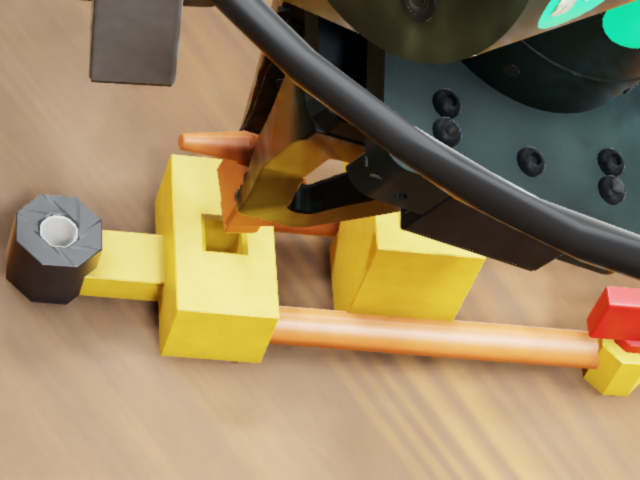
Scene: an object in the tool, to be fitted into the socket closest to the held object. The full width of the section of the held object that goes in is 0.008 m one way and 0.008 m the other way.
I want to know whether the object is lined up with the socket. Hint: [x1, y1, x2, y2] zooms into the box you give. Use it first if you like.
[160, 190, 260, 290]
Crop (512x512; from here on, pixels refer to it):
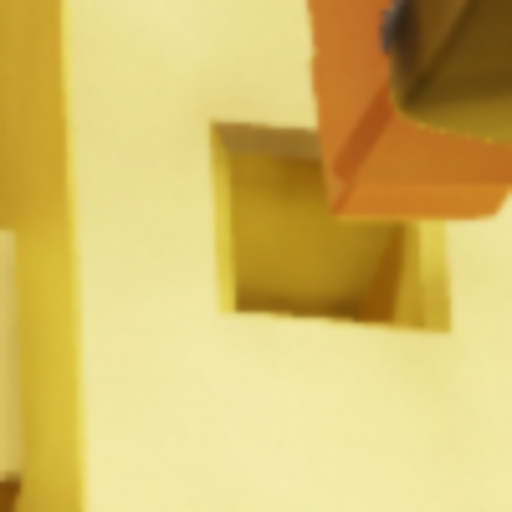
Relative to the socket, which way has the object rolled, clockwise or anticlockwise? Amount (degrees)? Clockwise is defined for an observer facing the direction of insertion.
anticlockwise, 7 degrees
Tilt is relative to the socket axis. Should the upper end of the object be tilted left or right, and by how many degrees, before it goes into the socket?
Left, 6 degrees
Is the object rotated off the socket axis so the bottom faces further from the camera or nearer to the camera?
further
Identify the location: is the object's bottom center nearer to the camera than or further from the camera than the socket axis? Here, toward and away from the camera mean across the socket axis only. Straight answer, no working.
further
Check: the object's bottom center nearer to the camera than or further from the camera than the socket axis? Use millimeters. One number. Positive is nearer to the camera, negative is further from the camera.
-1.3
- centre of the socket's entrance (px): (330, 227)
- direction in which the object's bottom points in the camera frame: [-0.31, 0.43, 0.85]
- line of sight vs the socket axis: 37 degrees
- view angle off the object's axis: 31 degrees
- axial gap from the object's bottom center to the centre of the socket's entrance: 4.1 mm
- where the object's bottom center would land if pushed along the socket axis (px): (366, 217)
